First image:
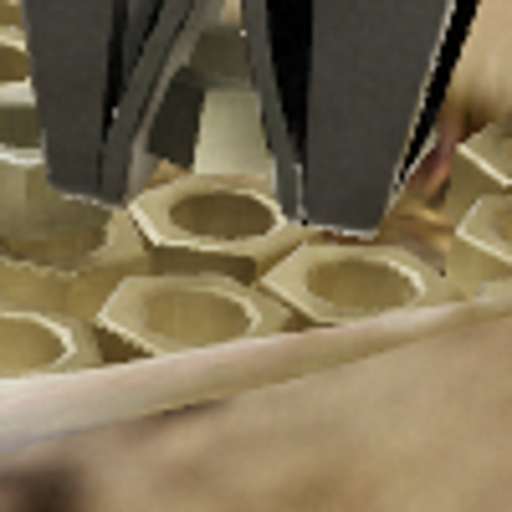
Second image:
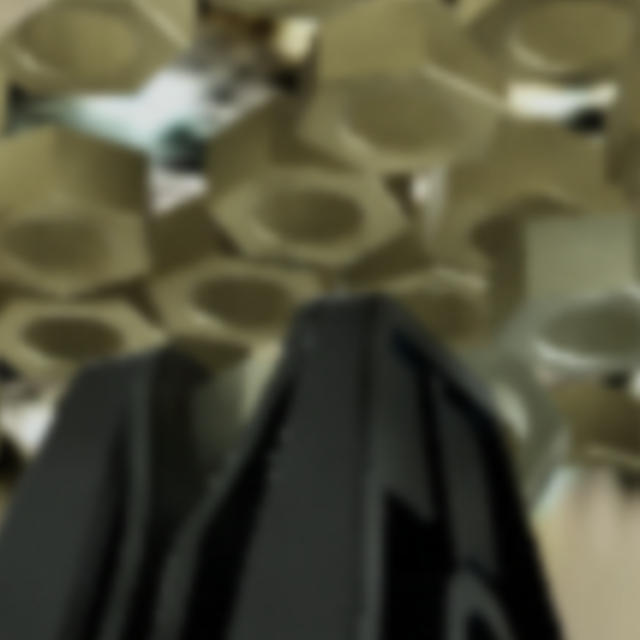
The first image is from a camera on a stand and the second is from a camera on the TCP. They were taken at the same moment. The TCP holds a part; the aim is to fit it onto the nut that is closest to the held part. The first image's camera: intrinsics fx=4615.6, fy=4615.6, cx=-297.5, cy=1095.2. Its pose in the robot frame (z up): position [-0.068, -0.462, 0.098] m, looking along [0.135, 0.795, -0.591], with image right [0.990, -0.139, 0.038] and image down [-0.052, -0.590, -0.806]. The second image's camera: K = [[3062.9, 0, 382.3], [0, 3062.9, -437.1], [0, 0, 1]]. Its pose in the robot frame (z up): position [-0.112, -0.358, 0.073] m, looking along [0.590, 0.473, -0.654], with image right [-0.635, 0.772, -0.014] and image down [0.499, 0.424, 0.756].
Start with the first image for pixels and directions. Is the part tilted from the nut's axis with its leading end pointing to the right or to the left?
Left

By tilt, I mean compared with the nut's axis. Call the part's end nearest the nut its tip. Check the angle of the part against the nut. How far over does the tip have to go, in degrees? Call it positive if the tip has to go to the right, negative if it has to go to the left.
+2.8°

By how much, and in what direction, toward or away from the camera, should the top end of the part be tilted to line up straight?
3.2° toward the camera

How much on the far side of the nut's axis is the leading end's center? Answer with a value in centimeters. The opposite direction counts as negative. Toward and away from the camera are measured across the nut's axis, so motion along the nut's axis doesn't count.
-0.03

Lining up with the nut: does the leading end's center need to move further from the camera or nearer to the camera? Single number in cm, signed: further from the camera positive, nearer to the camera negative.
0.03

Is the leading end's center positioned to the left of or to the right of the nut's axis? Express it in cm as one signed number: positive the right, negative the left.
0.01
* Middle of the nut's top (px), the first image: (195, 313)
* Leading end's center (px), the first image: (216, 140)
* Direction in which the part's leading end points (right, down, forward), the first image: [-0.09, 0.83, 0.55]
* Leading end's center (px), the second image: (296, 395)
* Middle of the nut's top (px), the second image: (308, 220)
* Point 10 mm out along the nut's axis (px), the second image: (301, 439)
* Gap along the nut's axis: 0.82 cm
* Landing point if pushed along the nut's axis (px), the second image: (302, 218)
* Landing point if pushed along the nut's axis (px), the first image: (196, 316)

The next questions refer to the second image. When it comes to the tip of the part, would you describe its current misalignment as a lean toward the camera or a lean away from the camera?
Toward

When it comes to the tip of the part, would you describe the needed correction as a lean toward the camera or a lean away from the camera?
Away
